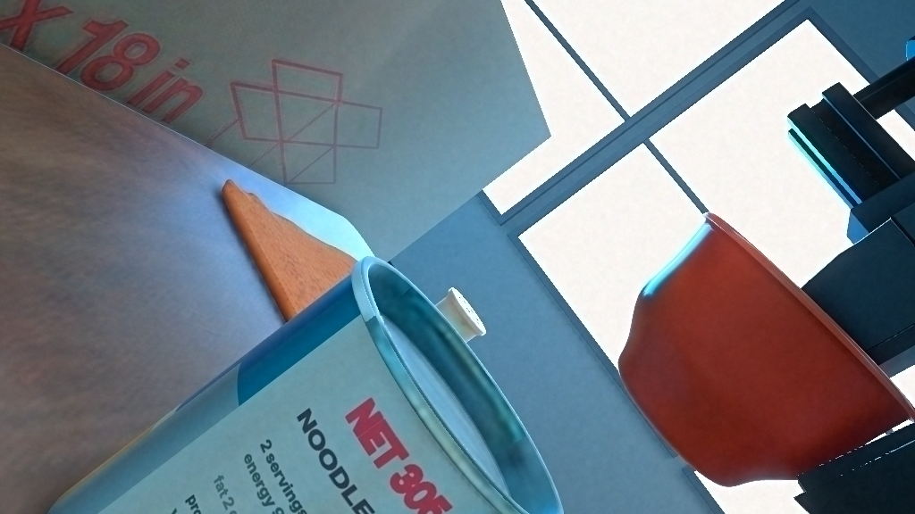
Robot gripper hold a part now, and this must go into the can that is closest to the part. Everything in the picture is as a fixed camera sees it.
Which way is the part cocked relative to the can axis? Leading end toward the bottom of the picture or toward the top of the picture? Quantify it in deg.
5° down

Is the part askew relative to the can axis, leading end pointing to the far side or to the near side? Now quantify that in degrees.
8° to the far side

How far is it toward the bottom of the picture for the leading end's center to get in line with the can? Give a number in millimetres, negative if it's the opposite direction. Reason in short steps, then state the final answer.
Leading end at x=667, y=425, can at x=466, y=385
Gap along the axis ≈ 26.5 mm
Pushed straight in, it lands at x=548, y=508
Its miss has a component of 147.8 px toward the bottom of the picture
Scale that way ≈ 5.42 px/mm
Offset = 147.8 / 5.42 = 27.3 mm
=> -27.3

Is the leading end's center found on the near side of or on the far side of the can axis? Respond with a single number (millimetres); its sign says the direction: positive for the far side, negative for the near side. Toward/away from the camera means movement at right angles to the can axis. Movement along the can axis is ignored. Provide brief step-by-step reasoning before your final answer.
Leading end at x=667, y=425, can at x=466, y=385
Gap along the axis ≈ 26.5 mm
Pushed straight in, it lands at x=548, y=508
Its miss has a component of 1.7 px to the near side
Scale that way ≈ 1.03 px/mm
Offset = 1.7 / 1.03 = 1.7 mm
=> -1.7
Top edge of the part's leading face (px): x=612, y=365
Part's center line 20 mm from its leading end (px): x=753, y=353
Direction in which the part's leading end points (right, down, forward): [-0.70, 0.69, 0.21]
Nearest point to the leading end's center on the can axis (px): x=576, y=305
